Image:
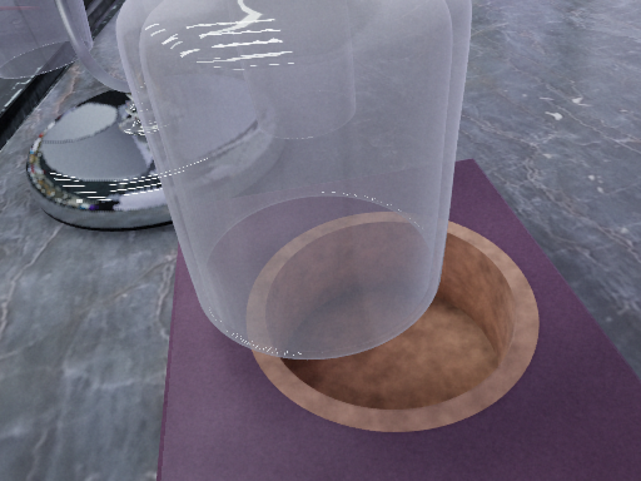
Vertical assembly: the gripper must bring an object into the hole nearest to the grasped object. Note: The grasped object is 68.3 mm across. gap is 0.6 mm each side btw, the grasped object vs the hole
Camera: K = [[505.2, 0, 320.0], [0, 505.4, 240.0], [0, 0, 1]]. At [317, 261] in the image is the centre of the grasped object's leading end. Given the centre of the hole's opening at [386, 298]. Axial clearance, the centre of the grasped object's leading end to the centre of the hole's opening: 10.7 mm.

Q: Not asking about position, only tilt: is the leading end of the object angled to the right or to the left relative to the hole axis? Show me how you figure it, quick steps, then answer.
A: Leading end at [317, 261]
50 mm back along its center line: [301, 91]
If it were straight, that would be at [295, 93]
The difference has a component of 6.3 px to the right
At about 4.59 px/mm, that's 6.3 / 4.59 = 1.4 mm
Its top leans asin(1.4 / 50) = 2° that way, so its leading end points to the left
So: Left
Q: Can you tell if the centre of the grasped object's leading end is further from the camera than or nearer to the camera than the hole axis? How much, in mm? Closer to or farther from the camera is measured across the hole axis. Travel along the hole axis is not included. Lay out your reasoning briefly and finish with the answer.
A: Leading end at [317, 261], hole at [386, 298]
Gap along the axis ≈ 10.7 mm
Pushed straight in, it lands at [321, 288]
Its miss has a component of 15.0 px further from the camera
Scale that way ≈ 2.53 px/mm
Offset = 15.0 / 2.53 = 5.9 mm
So: Further, 5.9 mm
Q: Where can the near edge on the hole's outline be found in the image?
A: [402, 409]
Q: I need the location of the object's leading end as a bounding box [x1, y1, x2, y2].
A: [196, 192, 440, 361]
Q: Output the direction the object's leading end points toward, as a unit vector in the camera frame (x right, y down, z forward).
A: [0.07, 0.77, 0.64]
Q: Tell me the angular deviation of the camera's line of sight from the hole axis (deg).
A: 43°
